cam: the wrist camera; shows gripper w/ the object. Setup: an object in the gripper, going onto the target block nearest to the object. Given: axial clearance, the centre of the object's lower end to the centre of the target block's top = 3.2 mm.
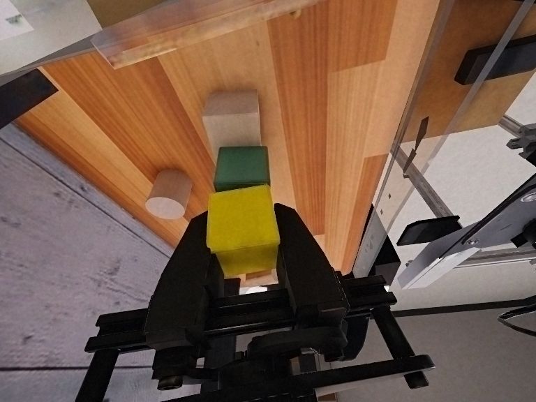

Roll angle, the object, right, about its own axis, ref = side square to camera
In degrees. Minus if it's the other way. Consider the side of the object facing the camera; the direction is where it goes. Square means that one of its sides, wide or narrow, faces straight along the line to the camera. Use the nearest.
-7
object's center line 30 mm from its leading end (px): (248, 260)
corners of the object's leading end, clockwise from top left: (208, 192), (269, 182), (272, 216), (223, 224)
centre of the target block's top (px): (244, 201)
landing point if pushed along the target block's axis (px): (244, 200)
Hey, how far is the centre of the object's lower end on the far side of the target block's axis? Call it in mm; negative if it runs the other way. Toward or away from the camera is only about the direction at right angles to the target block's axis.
-0.3
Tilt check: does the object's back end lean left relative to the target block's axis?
no
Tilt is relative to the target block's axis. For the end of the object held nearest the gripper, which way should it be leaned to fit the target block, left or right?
left
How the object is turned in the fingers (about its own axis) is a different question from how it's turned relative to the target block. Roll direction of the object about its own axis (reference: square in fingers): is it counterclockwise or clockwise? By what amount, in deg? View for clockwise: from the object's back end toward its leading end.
counterclockwise, 6°
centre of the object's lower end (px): (244, 205)
